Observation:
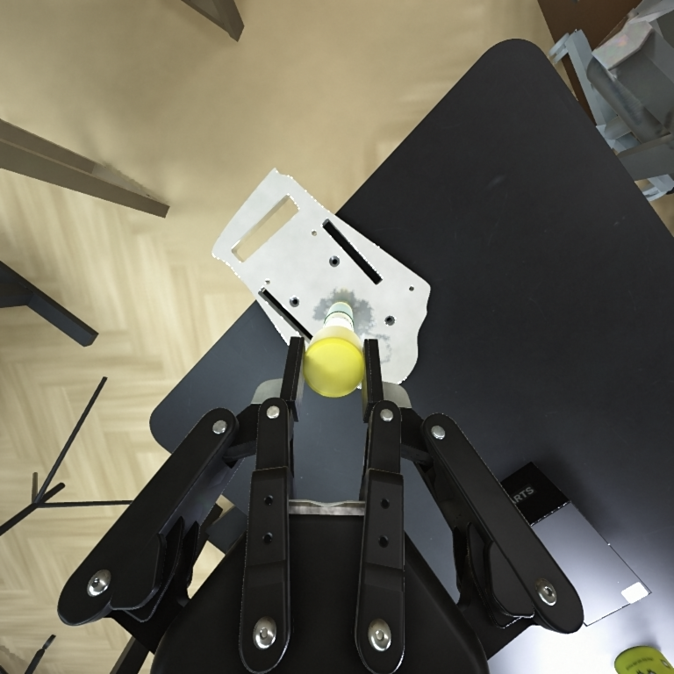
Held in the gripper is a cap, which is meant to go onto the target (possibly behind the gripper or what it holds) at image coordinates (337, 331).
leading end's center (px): (335,351)
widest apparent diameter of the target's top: 28 px
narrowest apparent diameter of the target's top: 27 px
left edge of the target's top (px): (323,331)
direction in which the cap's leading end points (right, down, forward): [0.03, -0.24, 0.97]
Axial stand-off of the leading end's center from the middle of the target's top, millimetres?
Can't tell exactly when looking along the axis: roughly 64 to 88 mm. A side view would settle it.
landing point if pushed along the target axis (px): (338,326)
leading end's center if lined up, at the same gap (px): (334,359)
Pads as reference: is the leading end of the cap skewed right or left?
right
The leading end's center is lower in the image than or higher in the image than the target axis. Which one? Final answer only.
higher
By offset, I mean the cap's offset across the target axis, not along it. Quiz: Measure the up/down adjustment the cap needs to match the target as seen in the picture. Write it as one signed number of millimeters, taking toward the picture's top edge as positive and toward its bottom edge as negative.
-4.9 mm
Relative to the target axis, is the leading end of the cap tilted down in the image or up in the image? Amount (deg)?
0°
